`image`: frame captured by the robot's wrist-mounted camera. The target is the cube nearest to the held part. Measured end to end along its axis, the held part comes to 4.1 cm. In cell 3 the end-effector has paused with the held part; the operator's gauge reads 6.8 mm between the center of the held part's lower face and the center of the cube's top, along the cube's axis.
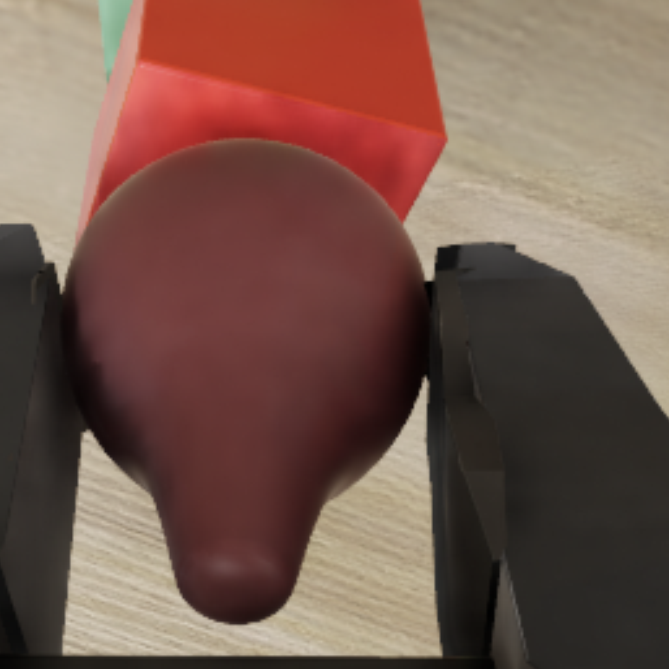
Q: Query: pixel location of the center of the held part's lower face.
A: (244, 266)

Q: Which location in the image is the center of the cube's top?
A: (245, 222)

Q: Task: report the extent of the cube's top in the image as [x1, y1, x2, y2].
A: [62, 55, 451, 367]

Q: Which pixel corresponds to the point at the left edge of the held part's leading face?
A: (89, 263)

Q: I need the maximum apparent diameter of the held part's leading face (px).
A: 315 px

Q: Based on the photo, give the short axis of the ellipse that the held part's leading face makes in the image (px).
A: 256 px

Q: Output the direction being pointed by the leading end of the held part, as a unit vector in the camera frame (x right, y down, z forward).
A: [0.11, -0.56, 0.82]

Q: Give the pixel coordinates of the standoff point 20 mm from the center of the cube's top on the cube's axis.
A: (244, 359)

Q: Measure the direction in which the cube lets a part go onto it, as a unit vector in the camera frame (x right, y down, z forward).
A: [0.10, -0.60, 0.79]

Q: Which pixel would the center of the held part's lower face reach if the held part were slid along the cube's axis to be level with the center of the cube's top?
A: (245, 224)

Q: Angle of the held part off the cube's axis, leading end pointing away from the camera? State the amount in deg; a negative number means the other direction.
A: 3

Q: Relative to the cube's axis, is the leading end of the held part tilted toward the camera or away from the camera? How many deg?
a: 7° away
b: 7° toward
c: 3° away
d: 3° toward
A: c
